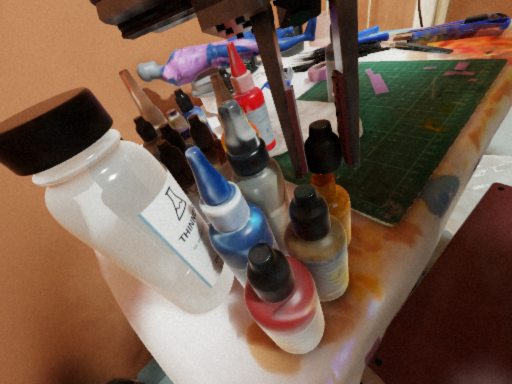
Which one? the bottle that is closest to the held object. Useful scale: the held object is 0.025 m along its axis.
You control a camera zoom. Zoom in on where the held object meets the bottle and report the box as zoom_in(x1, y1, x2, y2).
zoom_in(270, 100, 370, 200)
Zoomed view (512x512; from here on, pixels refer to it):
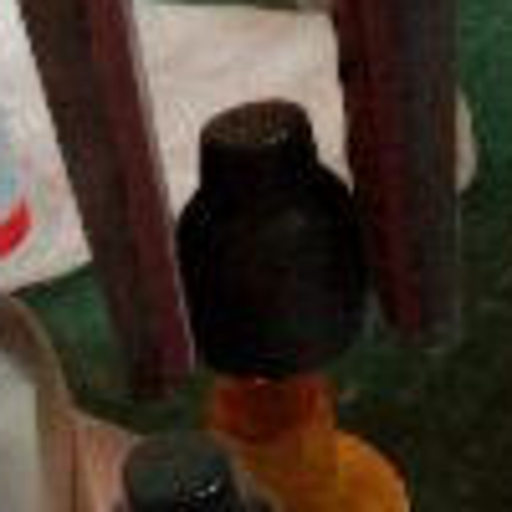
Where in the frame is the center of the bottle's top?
(267, 400)
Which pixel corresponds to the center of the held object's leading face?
(278, 330)
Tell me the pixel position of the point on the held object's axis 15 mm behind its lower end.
(261, 209)
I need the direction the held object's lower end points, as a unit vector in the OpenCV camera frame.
[0.29, 0.75, 0.59]
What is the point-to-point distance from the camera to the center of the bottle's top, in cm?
14.3 cm
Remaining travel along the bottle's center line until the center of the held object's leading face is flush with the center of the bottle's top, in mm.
11.4 mm
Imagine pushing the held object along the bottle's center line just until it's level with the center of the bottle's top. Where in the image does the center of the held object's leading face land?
(286, 405)
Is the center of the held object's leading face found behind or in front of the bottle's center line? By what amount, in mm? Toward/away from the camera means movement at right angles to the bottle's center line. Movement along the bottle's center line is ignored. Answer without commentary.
1.3 mm in front
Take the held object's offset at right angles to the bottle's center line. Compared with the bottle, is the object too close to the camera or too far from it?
Too close
